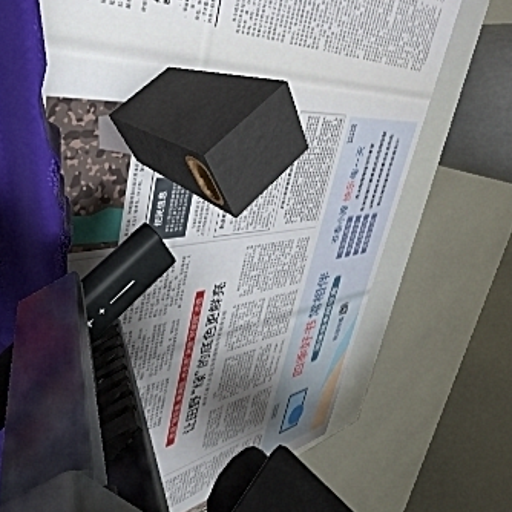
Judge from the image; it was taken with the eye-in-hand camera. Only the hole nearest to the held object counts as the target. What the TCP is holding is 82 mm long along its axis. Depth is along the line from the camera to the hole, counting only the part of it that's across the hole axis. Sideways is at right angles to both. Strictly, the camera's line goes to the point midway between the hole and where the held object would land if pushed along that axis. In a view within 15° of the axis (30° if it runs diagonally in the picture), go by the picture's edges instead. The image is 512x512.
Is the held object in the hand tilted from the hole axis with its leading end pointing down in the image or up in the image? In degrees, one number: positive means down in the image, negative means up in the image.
0
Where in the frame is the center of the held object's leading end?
[160, 241]
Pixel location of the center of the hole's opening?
[204, 180]
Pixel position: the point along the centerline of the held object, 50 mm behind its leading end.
[56, 339]
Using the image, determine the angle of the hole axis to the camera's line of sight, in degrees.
71 degrees
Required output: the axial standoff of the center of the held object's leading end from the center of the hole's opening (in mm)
30 mm
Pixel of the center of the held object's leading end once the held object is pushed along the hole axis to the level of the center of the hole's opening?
[216, 189]
